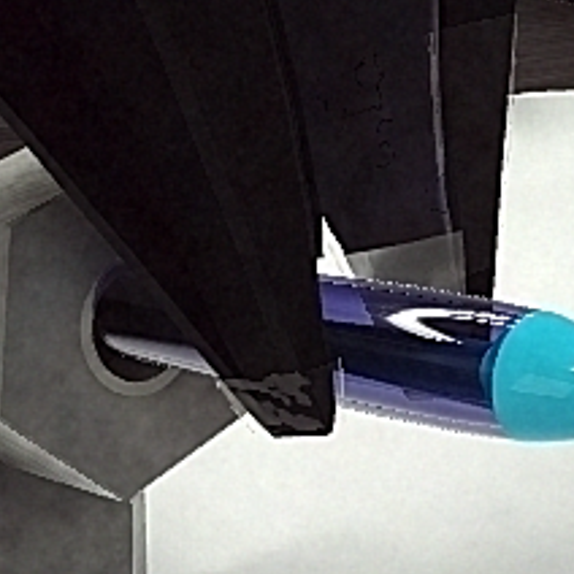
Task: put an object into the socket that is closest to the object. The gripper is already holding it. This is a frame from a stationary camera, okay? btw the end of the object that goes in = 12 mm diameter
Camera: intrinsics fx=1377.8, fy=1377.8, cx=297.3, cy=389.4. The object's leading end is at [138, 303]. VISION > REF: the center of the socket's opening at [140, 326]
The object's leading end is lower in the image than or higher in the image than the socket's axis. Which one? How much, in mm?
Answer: Higher, 2.4 mm
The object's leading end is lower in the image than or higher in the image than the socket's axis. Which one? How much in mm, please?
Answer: Higher, 2.4 mm
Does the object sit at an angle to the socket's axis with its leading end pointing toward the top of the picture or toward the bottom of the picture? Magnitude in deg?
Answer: Up, 2°
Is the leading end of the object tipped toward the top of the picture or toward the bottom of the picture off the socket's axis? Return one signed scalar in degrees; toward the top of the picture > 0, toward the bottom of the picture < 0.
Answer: 2
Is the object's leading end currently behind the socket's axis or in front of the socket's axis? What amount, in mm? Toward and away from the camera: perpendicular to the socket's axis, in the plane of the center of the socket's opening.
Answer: In front, 3.0 mm
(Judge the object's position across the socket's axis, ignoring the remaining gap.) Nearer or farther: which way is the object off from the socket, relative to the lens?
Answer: Nearer
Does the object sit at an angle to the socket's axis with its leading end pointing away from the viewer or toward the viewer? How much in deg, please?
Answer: Away, 1°
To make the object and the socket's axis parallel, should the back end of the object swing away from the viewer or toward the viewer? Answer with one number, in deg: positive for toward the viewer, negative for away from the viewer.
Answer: -1
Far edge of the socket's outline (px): [184, 332]
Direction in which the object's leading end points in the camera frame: [-0.65, -0.15, 0.75]
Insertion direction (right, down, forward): [-0.67, -0.12, 0.73]
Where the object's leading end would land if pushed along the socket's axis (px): [121, 301]
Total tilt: 2°
